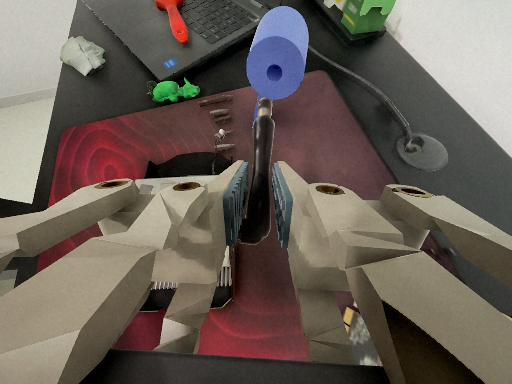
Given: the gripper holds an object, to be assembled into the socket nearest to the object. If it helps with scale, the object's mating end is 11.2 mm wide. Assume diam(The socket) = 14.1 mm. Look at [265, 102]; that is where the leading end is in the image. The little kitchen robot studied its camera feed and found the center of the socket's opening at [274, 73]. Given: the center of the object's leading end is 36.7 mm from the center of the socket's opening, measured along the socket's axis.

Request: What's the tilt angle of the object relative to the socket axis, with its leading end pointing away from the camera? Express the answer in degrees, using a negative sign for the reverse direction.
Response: 2
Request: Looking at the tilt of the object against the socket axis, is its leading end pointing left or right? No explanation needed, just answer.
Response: Left
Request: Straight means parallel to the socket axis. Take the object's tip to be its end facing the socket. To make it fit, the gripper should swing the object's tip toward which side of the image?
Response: Right
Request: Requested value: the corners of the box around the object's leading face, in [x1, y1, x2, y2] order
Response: [258, 95, 271, 107]
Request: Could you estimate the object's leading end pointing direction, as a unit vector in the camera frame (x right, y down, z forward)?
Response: [0.08, -0.93, 0.35]
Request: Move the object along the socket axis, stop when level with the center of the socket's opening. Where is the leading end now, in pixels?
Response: [272, 71]
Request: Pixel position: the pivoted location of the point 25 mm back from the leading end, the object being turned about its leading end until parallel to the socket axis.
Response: [259, 126]
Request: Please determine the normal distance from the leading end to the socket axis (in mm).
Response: 2
